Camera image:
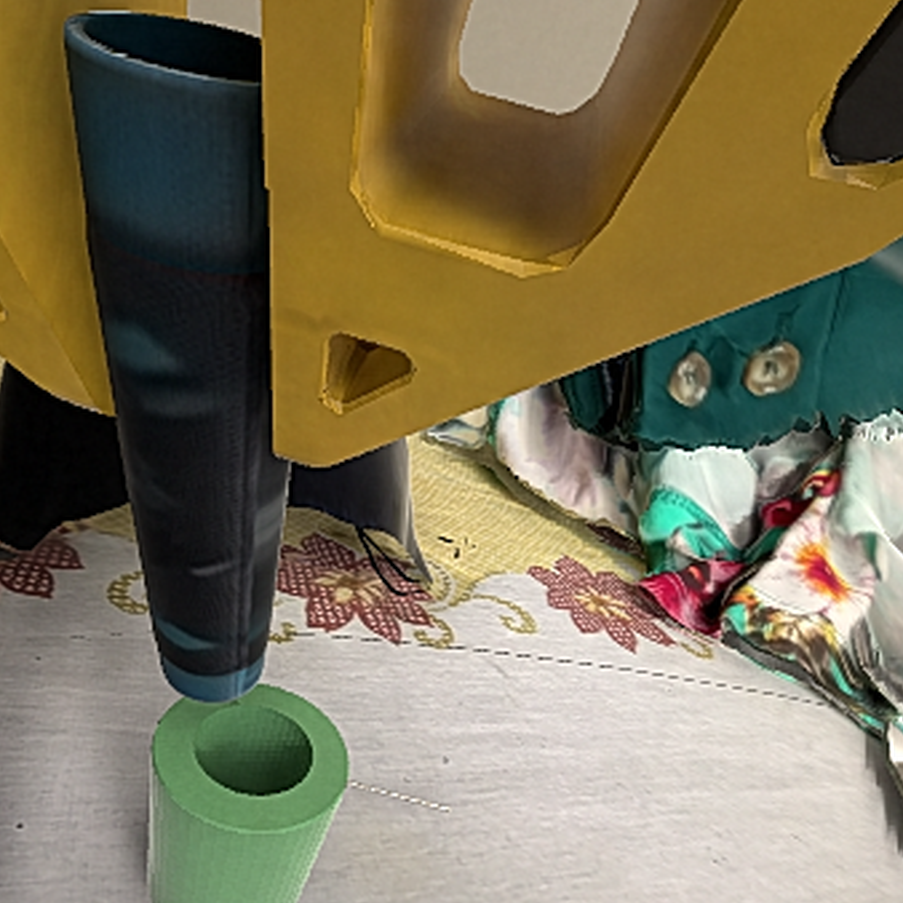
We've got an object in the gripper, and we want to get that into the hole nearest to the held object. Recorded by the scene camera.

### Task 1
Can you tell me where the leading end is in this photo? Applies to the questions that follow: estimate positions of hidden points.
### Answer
(213, 661)

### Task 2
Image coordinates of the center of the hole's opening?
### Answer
(254, 747)

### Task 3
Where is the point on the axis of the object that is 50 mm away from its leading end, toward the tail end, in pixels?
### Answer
(203, 221)

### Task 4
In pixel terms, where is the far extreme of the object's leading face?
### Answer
(220, 623)

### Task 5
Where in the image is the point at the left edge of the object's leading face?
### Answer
(161, 654)

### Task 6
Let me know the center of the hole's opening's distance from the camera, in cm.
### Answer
8.4 cm

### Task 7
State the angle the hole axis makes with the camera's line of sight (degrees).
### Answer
42 deg

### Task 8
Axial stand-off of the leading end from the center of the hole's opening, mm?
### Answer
9.5 mm

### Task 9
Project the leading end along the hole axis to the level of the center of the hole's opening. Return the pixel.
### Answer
(207, 707)

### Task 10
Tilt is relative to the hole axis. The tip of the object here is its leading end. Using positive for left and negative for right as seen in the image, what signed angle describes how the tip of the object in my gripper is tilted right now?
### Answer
-4°

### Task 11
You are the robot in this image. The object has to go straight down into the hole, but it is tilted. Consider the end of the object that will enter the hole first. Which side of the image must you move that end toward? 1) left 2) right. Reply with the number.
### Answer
1

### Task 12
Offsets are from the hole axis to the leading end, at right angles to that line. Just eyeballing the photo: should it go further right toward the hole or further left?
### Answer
It should go further right.

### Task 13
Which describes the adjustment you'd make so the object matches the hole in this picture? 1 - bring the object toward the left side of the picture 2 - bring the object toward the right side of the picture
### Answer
2

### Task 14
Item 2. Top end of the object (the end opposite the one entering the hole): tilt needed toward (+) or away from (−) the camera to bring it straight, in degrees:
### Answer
-14°

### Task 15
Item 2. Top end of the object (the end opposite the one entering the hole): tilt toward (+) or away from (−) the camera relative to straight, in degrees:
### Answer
14°

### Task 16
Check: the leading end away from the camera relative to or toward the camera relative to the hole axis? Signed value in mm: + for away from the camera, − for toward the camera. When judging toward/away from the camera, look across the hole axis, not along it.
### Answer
6.8
